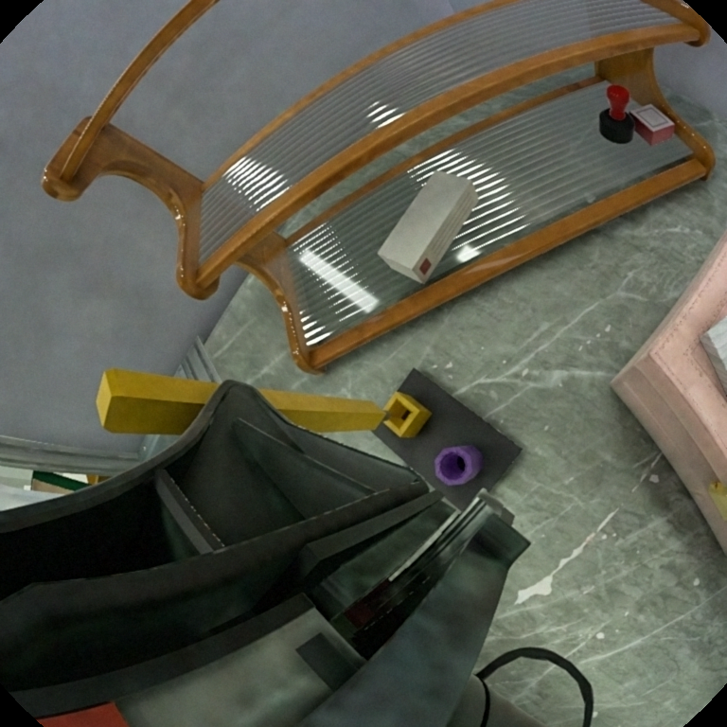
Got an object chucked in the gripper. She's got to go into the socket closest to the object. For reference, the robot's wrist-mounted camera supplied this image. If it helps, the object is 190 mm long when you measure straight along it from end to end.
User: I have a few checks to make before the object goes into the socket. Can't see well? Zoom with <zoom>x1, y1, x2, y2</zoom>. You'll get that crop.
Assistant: <zoom>340, 360, 440, 460</zoom>
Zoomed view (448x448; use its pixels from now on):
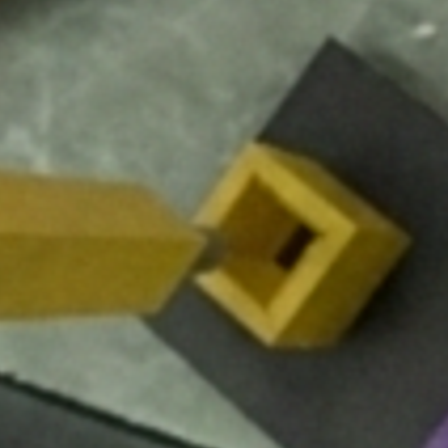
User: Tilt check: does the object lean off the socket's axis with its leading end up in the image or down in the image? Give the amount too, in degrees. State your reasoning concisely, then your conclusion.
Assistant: Leading end at (212, 249)
50 mm back along its center line: (52, 246)
If it were straight, that would be at (51, 222)
The difference has a component of 24.0 px down in the image
At about 7.49 px/mm, that's 24.0 / 7.49 = 3.2 mm
Its tail end leans asin(3.2 / 50) = 4° that way, so its leading end points up in the image
Final answer: up, 4°
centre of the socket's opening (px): (260, 242)
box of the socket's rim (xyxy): [199, 176, 323, 309]
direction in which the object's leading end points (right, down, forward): [0.49, 0.14, 0.86]
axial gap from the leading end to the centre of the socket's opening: 21.7 mm
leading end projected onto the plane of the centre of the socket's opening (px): (264, 258)
